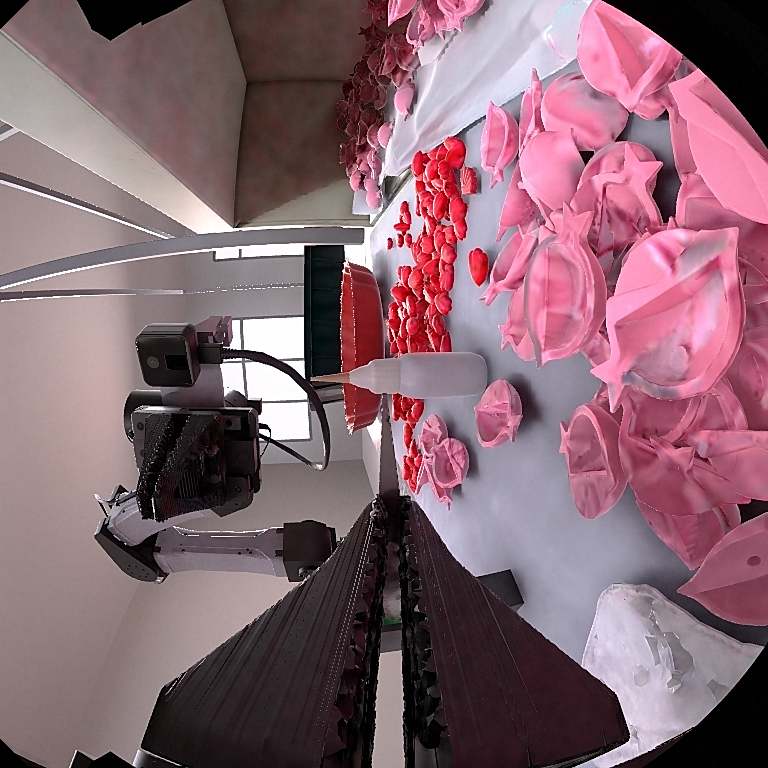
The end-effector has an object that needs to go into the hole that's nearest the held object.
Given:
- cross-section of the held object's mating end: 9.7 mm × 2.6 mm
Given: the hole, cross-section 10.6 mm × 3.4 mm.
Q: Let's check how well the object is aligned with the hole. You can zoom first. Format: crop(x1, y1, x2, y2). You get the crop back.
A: crop(360, 540, 460, 640)
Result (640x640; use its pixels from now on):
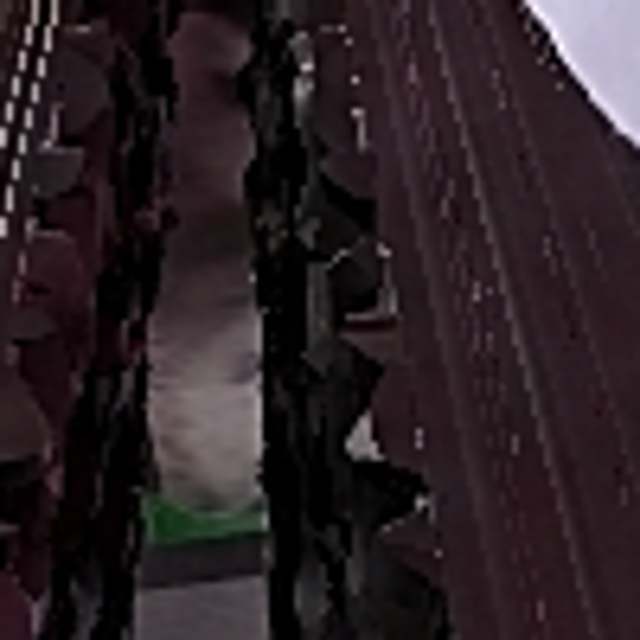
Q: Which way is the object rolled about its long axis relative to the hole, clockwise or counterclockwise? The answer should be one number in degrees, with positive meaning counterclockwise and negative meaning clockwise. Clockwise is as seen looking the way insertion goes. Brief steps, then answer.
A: Across its leading end, its midline runs from [183, 505] to [272, 501]
Matched to the hole, that would run from [183, 510] to [271, 496]
So it's rolled about 9° clockwise
Answer: -9
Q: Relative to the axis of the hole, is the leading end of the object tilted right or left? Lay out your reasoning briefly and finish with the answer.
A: Leading end at [227, 503]
50 mm back along its center line: [210, 167]
If it were straight, that would be at [313, 195]
The difference has a component of 107.4 px left
At about 18.91 px/mm, that's 107.4 / 18.91 = 5.7 mm
Its back end leans asin(5.7 / 50) = 7° that way, so its leading end points right
Answer: right
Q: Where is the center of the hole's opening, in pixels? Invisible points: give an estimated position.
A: [227, 510]
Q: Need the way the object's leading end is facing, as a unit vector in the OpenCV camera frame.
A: [0.04, 0.86, 0.51]
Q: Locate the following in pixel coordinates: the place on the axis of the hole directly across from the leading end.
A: [229, 503]
